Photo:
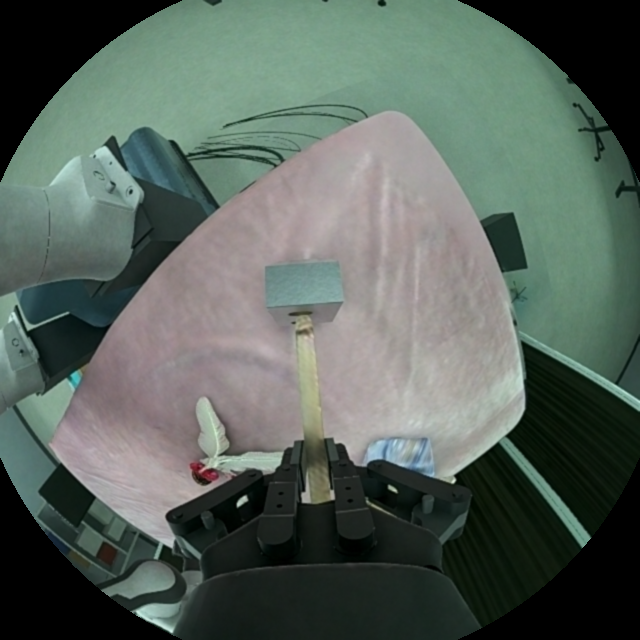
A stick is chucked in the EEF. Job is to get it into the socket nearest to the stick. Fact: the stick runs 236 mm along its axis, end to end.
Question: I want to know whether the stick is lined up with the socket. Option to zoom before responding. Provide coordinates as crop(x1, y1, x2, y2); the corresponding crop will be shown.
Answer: crop(260, 280, 360, 380)
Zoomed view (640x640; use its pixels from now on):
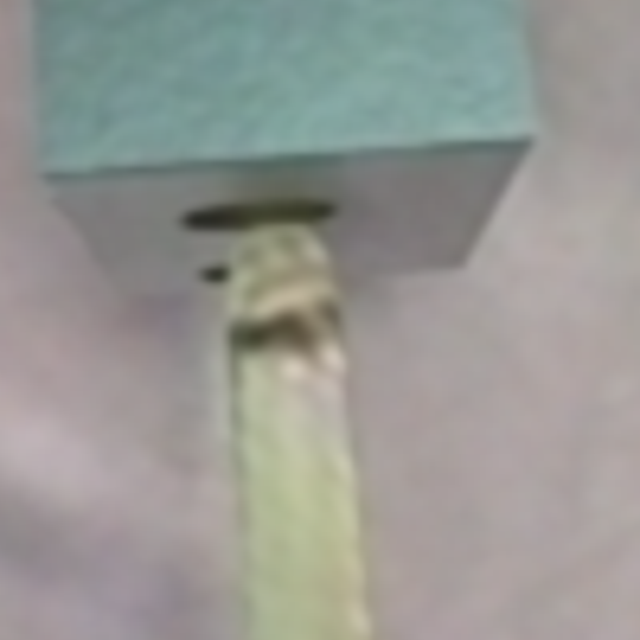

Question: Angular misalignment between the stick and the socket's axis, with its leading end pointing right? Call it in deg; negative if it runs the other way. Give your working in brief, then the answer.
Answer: Leading end at (276, 233)
30 mm back along its center line: (294, 458)
If it were straight, that would be at (295, 466)
The difference has a component of 0.2 px left
At about 8.05 px/mm, that's 0.2 / 8.05 = 0.0 mm
Its rear end leans asin(0.0 / 30) = 0° that way
=> 0

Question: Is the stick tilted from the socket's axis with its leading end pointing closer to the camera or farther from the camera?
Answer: Farther
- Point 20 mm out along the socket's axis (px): (269, 369)
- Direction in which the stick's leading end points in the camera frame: [-0.10, -0.92, 0.38]
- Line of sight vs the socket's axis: 77°
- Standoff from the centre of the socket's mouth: 2.6 mm
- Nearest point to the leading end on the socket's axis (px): (259, 235)
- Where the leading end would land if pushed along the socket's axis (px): (275, 214)
